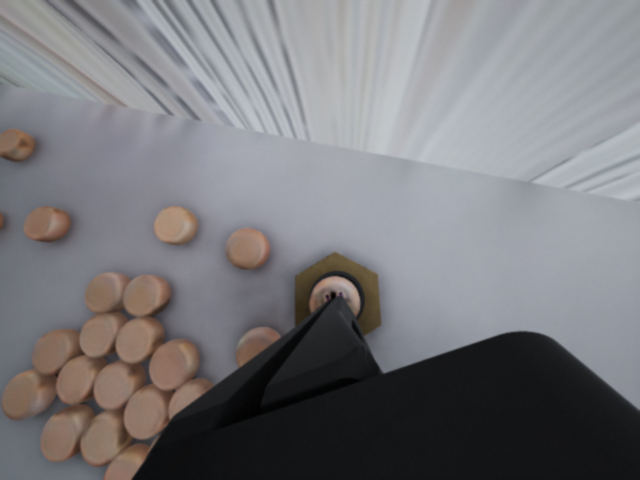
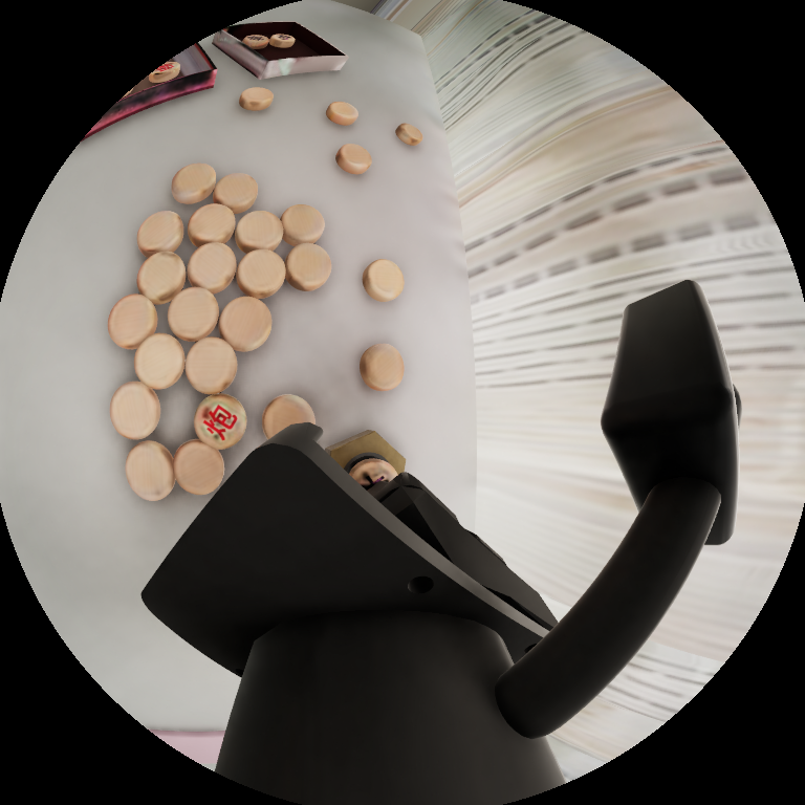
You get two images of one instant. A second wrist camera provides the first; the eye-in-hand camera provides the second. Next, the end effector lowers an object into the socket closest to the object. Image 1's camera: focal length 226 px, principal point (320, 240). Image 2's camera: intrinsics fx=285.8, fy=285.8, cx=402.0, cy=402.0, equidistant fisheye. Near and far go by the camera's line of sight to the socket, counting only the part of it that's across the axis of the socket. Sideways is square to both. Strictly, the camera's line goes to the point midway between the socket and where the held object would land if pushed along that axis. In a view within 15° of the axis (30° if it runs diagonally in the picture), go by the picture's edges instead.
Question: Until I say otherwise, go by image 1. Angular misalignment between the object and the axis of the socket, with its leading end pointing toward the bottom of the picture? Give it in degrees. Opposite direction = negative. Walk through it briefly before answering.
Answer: Leading end at (336, 299)
10 mm back along its center line: (333, 305)
If it were straight, that would be at (335, 300)
The difference has a component of 5.5 px toward the bottom of the picture
At about 2.01 px/mm, that's 5.5 / 2.01 = 2.7 mm
Its back end leans asin(2.7 / 10) = 16° that way, so its leading end points toward the top of the picture
Answer: -16
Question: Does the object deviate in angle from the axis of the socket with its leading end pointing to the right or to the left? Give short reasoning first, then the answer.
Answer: Leading end at (336, 299)
10 mm back along its center line: (333, 305)
If it were straight, that would be at (335, 300)
The difference has a component of 2.1 px to the left
At about 1.94 px/mm, that's 2.1 / 1.94 = 1.1 mm
Its back end leans asin(1.1 / 10) = 6° that way, so its leading end points to the right
Answer: Right
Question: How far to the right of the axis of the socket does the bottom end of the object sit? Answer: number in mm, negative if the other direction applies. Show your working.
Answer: Leading end at (336, 299), socket at (336, 299)
Gap along the axis ≈ 4.0 mm
Pushed straight in, it lands at (336, 299)
Its miss has a component of 0.2 px to the left
Scale that way ≈ 1.74 px/mm
Offset = 0.2 / 1.74 = 0.1 mm
Answer: -0.1
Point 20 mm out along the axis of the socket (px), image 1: (334, 301)
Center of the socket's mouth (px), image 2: (367, 480)
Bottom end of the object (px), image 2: (371, 481)
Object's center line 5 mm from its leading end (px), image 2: (373, 483)
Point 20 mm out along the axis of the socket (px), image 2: (386, 488)
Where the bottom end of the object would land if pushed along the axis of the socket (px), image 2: (368, 479)
